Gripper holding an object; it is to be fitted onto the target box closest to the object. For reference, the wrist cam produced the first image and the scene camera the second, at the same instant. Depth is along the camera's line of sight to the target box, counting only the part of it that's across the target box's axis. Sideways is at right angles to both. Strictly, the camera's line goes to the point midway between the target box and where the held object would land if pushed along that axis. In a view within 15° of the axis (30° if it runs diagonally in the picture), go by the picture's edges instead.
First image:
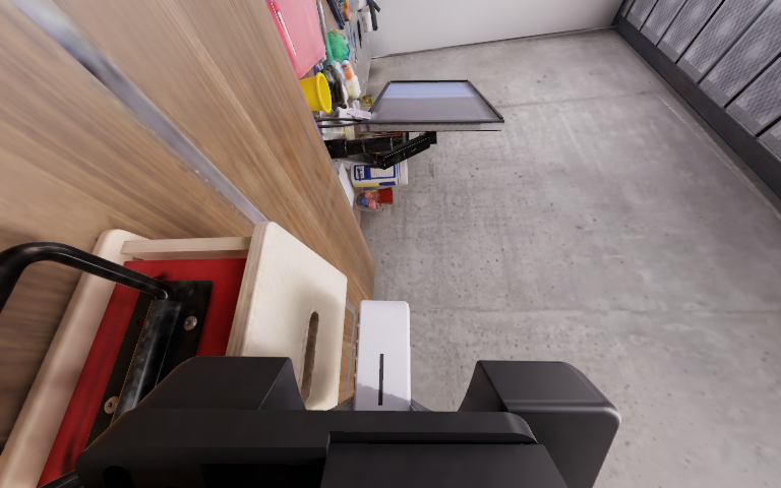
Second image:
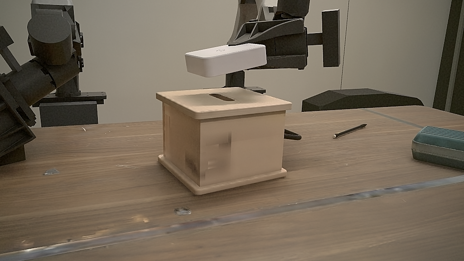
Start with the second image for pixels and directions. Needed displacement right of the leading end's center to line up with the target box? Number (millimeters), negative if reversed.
-6.8
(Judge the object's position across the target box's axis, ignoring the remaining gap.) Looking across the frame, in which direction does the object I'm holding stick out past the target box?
To the right.
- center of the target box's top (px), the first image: (310, 353)
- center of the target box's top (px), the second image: (221, 97)
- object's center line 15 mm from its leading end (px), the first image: (383, 367)
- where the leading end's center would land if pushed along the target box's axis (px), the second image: (225, 95)
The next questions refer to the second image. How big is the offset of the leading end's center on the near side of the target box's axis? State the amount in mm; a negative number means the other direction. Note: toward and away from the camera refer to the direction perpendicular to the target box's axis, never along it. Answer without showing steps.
-11.5
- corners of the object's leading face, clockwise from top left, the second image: (185, 72), (242, 59), (269, 64), (208, 79)
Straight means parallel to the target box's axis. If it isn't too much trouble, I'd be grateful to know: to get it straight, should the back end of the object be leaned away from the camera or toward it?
Away
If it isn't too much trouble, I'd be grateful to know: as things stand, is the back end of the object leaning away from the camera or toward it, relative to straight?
Toward
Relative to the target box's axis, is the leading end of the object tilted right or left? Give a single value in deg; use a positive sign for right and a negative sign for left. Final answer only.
8.5
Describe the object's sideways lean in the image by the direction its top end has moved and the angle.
Left, 8.5°
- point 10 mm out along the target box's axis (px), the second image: (221, 90)
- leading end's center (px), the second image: (226, 68)
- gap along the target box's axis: 41.0 mm
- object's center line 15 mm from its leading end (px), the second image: (225, 58)
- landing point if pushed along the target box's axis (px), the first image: (302, 365)
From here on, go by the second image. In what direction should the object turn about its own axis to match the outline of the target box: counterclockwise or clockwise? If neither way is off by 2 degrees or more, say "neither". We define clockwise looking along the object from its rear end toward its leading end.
neither
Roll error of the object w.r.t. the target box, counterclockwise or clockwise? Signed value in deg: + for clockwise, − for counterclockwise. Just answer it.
0.7
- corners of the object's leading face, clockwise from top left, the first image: (358, 297), (367, 314), (362, 413), (346, 479)
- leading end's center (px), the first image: (360, 367)
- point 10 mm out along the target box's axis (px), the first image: (323, 354)
